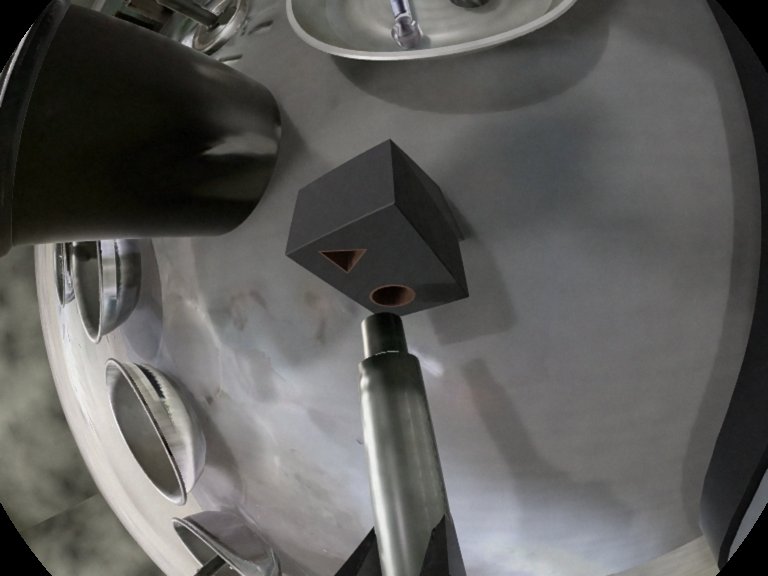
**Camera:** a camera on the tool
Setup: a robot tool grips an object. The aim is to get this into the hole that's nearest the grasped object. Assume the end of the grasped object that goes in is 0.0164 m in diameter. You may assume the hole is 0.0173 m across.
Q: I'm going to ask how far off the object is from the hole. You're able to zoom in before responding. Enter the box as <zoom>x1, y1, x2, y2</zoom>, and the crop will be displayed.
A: <zoom>280, 220, 510, 450</zoom>
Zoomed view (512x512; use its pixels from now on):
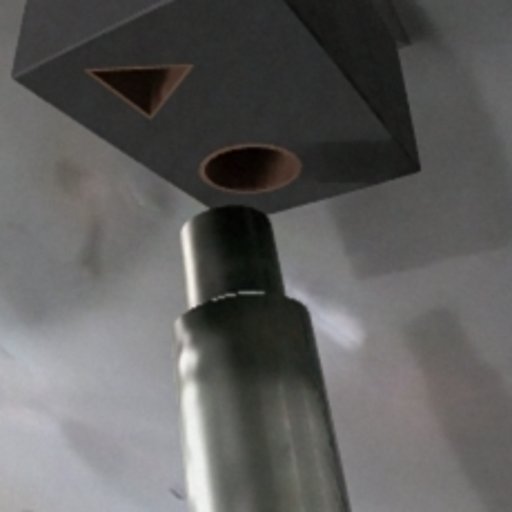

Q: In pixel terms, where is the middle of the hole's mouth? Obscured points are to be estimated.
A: (250, 170)

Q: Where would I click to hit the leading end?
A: (226, 233)

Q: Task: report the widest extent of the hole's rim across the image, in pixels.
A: 92 px

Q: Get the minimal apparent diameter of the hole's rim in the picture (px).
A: 44 px

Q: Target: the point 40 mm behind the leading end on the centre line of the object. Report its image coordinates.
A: (260, 450)

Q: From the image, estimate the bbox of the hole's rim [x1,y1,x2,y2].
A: [204, 146, 296, 191]

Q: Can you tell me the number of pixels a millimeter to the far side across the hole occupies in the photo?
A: 2.5

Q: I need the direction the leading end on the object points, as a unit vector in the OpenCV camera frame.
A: [-0.13, -0.74, 0.66]

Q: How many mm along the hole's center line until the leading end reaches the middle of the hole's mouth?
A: 13.4 mm

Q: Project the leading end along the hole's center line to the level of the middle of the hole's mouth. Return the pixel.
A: (224, 167)

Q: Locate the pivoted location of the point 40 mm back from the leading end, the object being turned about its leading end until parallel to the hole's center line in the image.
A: (232, 461)

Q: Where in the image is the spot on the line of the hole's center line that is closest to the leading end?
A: (253, 235)

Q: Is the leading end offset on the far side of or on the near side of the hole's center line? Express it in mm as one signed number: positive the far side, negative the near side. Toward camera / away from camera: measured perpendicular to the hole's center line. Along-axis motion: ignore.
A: -1.5

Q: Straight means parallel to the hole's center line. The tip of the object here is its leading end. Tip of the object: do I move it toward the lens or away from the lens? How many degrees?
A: Toward the lens, 11°

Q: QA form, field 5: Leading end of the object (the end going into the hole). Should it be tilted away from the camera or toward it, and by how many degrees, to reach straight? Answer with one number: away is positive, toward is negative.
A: -11°
